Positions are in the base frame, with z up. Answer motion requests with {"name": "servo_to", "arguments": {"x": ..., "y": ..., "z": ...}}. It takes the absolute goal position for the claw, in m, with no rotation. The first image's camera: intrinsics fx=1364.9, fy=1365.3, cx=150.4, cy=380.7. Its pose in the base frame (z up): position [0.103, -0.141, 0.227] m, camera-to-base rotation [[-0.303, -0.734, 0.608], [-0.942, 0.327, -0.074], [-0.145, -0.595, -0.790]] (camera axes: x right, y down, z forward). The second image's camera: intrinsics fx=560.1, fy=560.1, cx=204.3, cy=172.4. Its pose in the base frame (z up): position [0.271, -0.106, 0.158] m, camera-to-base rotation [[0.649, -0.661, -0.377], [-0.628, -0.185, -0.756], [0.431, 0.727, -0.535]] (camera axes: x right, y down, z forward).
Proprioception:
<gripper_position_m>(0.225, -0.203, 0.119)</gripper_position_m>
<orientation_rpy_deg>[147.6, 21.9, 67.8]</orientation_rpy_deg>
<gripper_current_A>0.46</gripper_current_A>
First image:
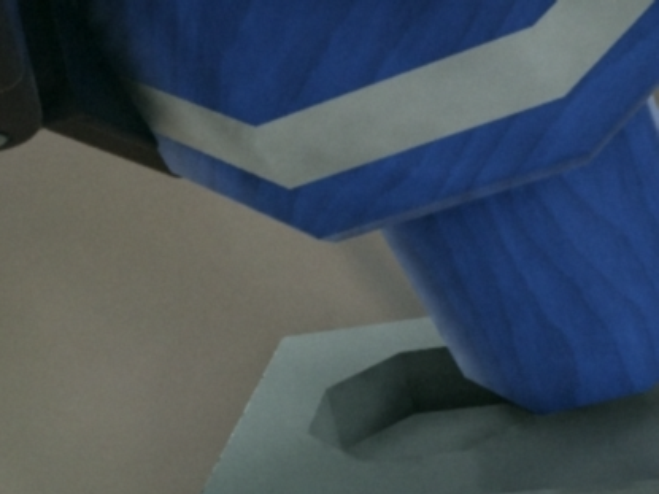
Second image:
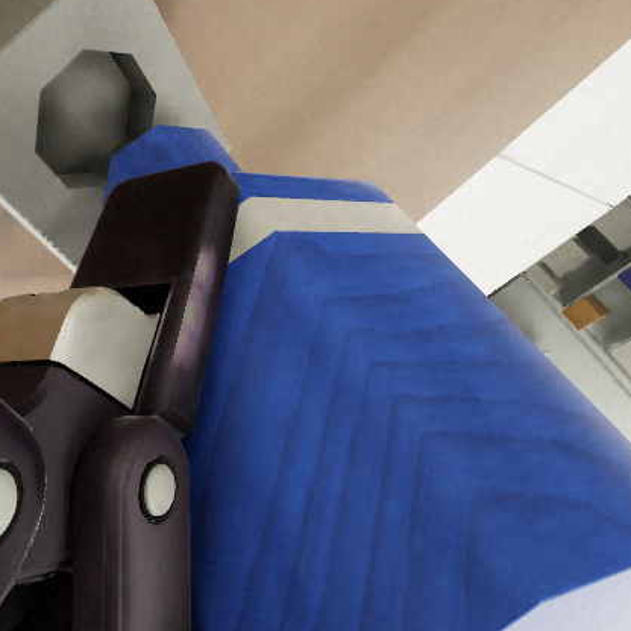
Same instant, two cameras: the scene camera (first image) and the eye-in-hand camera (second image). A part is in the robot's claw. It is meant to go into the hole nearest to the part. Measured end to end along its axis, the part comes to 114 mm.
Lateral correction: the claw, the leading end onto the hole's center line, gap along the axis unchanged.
{"name": "servo_to", "arguments": {"x": 0.234, "y": -0.182, "z": 0.114}}

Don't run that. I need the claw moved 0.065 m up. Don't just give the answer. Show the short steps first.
Now at (0.225, -0.203, 0.119)
Move by (0.000, 0.000, 0.065)
x: 0.225 + 0.000 = 0.225
y: -0.203 + 0.000 = -0.203
z: 0.119 + 0.065 = 0.184
Answer: {"name": "servo_to", "arguments": {"x": 0.225, "y": -0.203, "z": 0.184}}
